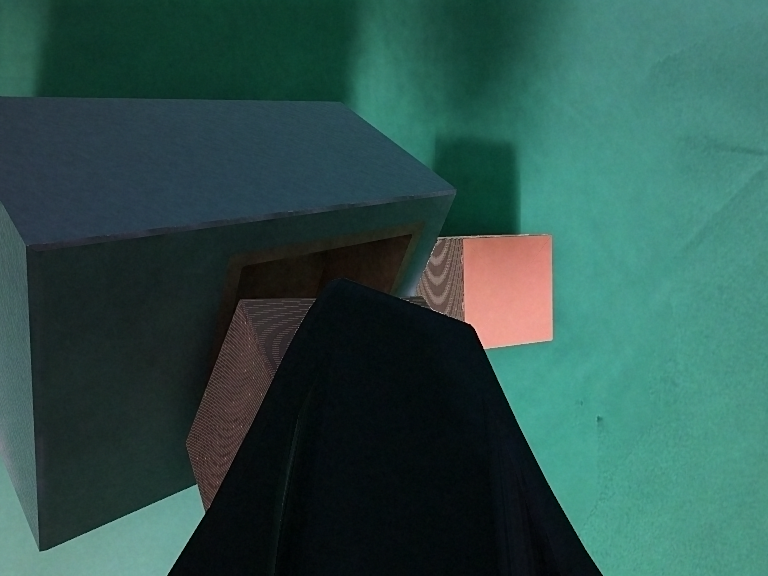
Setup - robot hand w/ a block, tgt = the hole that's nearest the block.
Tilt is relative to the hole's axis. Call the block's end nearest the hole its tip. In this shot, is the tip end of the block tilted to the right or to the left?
It's tilted to the right.
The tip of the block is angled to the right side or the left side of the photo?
It is angled to the right side.
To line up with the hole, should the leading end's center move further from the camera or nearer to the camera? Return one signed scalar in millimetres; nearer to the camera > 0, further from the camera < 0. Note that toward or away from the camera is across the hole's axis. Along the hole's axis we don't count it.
-4.1
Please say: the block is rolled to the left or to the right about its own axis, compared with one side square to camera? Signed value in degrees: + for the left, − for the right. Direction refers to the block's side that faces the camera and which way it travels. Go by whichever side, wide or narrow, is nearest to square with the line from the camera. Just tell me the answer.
-34
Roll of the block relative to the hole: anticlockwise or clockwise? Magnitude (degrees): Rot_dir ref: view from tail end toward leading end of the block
Clockwise, 4 deg
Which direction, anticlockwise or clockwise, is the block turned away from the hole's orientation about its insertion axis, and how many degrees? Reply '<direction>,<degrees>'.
clockwise,4
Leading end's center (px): [304, 368]
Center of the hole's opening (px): [312, 330]
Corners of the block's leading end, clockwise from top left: [238, 297], [424, 295], [348, 417], [184, 442]
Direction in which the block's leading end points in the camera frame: [-0.43, -0.69, 0.58]
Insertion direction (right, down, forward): [-0.62, -0.60, 0.51]
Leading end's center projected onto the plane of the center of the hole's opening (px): [280, 339]
